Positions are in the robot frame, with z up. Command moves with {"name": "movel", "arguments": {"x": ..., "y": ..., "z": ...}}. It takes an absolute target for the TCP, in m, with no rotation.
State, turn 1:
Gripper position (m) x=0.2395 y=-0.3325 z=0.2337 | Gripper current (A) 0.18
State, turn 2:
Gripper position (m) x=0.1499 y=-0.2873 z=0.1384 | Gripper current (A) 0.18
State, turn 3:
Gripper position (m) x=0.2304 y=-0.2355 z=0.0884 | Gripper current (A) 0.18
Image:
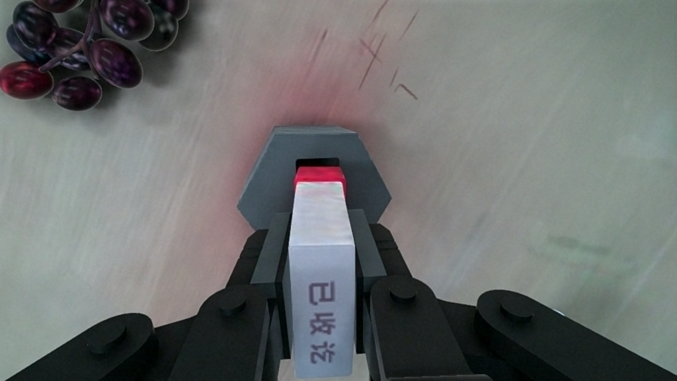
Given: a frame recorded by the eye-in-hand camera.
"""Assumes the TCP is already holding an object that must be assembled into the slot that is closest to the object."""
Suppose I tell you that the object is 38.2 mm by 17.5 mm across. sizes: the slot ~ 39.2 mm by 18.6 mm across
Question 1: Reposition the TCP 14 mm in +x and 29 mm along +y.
{"name": "movel", "arguments": {"x": 0.2444, "y": -0.2065, "z": 0.0884}}

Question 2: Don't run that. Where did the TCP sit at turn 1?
x=0.2395 y=-0.3325 z=0.2337
